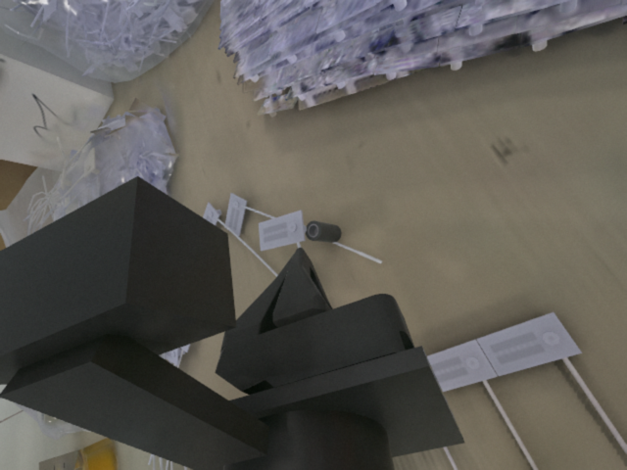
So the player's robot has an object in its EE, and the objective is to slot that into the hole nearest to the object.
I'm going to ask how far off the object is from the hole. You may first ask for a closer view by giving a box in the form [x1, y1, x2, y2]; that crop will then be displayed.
[250, 190, 350, 290]
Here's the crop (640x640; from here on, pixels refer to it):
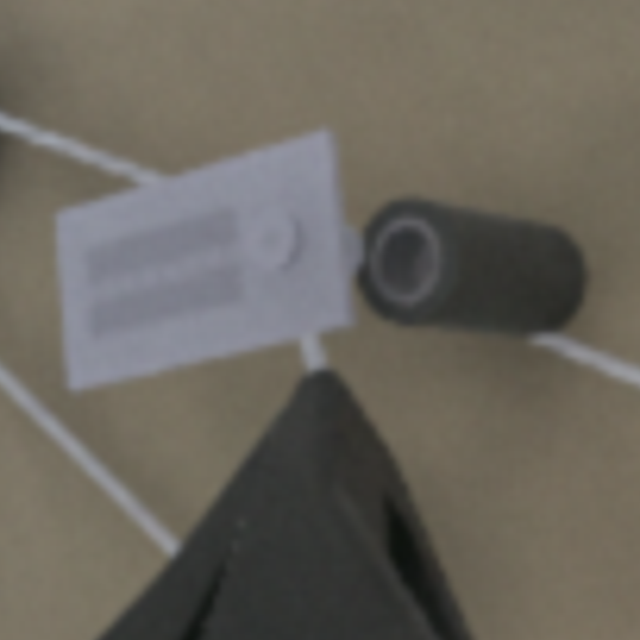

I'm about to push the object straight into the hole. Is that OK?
Yes. It's lined up and straight, so guide it straight in.
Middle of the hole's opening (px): (406, 260)
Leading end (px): (340, 253)
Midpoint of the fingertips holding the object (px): (337, 430)
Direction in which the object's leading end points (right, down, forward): [0.57, 0.10, 0.82]
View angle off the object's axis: 37°
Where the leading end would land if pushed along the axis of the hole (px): (402, 262)
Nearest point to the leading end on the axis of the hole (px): (344, 251)
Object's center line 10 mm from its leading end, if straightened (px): (281, 244)
